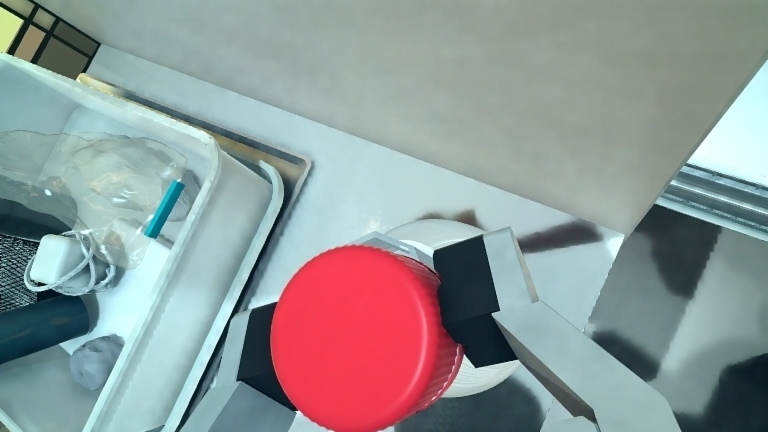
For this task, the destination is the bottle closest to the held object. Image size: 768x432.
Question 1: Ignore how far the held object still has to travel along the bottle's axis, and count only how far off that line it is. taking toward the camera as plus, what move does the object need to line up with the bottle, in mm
-6.5 mm

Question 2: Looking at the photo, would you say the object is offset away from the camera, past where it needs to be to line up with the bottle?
No

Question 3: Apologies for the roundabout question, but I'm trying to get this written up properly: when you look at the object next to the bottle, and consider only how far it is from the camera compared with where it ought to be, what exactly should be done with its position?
Move it farther from the camera

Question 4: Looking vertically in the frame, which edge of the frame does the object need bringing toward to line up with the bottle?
The top edge

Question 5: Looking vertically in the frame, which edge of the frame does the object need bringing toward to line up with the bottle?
The top edge

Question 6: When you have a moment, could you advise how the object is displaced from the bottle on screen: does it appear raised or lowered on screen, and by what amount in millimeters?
Lowered, 8.6 mm
